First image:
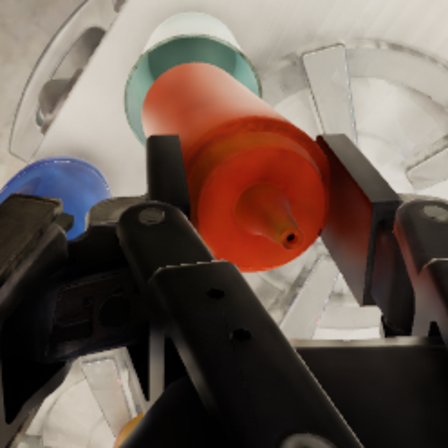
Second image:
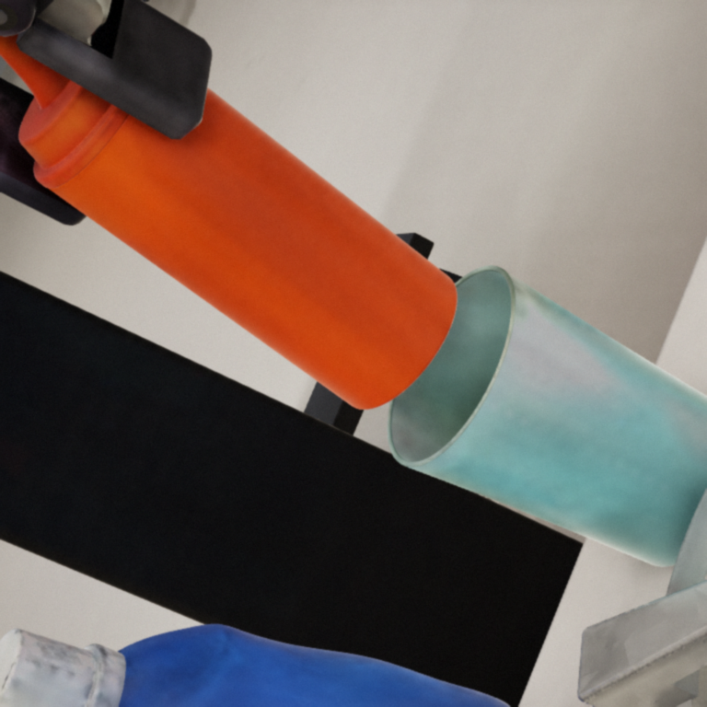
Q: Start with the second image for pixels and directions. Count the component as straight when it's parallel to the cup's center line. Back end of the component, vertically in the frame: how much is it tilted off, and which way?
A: 9°, up
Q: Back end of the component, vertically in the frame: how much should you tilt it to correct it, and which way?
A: 9°, down
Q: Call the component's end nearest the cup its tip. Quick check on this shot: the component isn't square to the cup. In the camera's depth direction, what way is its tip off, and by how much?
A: Away from the camera, 3°
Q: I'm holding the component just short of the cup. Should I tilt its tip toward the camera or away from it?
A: Toward the camera.
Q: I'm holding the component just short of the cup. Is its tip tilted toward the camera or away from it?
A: Away from the camera.
